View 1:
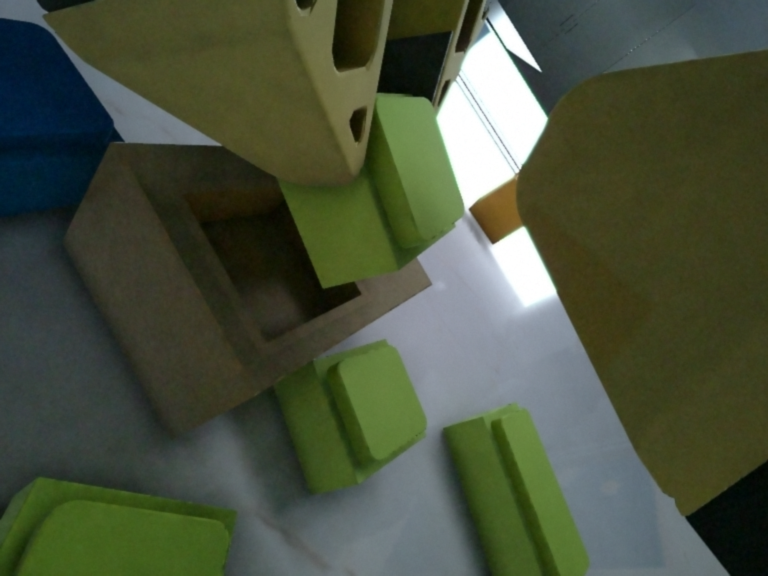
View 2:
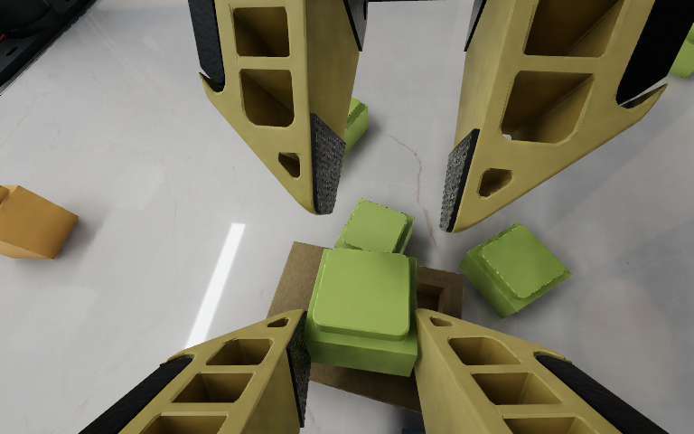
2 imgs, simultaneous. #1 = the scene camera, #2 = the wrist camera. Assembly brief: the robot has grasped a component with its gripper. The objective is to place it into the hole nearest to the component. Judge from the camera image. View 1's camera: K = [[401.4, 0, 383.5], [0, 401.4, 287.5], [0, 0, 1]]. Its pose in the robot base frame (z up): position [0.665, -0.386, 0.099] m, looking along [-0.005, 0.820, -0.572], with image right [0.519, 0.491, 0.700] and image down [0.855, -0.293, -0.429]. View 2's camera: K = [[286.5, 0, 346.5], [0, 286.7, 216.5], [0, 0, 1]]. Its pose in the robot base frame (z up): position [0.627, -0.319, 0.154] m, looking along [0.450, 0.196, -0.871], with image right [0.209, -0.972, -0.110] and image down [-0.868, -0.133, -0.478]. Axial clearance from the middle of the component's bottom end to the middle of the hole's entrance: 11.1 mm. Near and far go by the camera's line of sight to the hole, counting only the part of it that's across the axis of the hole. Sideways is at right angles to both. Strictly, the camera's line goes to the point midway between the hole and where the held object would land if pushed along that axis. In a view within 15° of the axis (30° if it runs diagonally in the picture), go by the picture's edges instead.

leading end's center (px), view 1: x=336, y=200
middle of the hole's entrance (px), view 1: x=284, y=251
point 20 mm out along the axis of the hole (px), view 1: x=342, y=201
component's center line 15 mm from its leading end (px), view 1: x=390, y=178
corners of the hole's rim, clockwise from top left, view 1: x=182, y=194, x=298, y=184, x=362, y=294, x=266, y=342
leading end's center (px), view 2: x=364, y=321
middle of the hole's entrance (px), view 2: x=397, y=319
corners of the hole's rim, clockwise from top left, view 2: x=365, y=271, x=444, y=287, x=436, y=378, x=347, y=353
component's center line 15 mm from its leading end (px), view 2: x=364, y=300
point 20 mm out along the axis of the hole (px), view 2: x=400, y=309
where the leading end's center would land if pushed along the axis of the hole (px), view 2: x=365, y=325
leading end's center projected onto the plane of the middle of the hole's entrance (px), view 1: x=308, y=225
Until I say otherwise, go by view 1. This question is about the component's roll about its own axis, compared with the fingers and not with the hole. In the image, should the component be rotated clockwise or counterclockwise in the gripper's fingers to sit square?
counterclockwise
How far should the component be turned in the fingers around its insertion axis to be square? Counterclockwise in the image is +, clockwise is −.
8.2°
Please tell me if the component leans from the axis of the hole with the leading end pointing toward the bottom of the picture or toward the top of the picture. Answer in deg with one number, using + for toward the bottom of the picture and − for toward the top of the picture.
-15.2
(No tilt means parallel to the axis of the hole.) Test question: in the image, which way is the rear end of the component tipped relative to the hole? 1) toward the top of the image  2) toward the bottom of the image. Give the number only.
2
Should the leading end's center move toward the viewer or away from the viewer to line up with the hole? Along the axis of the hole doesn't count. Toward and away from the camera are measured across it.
toward
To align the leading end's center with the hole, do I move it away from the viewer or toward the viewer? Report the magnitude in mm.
12.5 mm toward
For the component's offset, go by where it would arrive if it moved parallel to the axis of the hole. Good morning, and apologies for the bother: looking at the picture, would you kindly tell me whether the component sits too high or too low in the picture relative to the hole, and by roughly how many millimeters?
Too high, by 1.0 mm
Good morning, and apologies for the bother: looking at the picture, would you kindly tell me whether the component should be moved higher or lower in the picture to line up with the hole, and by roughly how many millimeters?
Lower, by 1.0 mm
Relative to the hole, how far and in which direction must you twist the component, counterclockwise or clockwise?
Twist it 6.7° clockwise.
